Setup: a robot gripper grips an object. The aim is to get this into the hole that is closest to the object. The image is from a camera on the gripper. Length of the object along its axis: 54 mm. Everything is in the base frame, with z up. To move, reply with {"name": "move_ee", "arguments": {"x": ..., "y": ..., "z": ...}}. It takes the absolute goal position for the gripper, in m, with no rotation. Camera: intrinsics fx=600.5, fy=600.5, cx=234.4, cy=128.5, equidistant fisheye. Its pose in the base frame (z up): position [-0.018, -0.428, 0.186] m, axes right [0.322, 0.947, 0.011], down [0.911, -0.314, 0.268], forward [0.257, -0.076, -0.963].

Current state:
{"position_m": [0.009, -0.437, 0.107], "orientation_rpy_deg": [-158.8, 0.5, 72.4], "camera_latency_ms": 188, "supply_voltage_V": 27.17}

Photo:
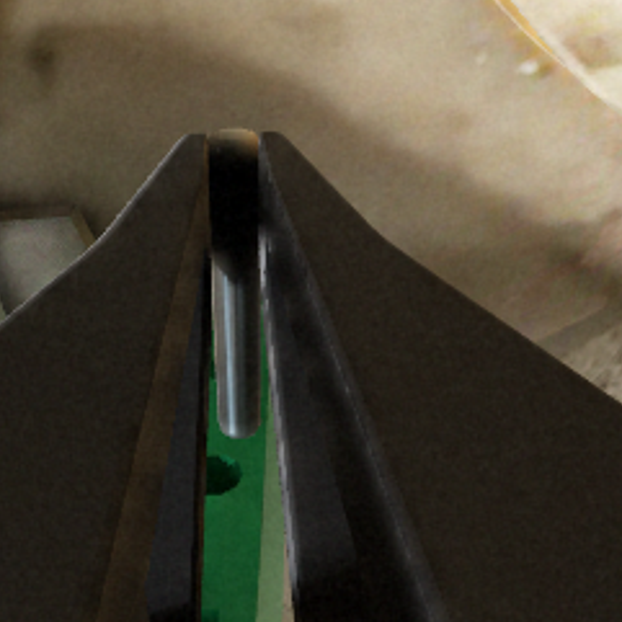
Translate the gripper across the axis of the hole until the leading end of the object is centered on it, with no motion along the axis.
{"name": "move_ee", "arguments": {"x": 0.007, "y": -0.445, "z": 0.099}}
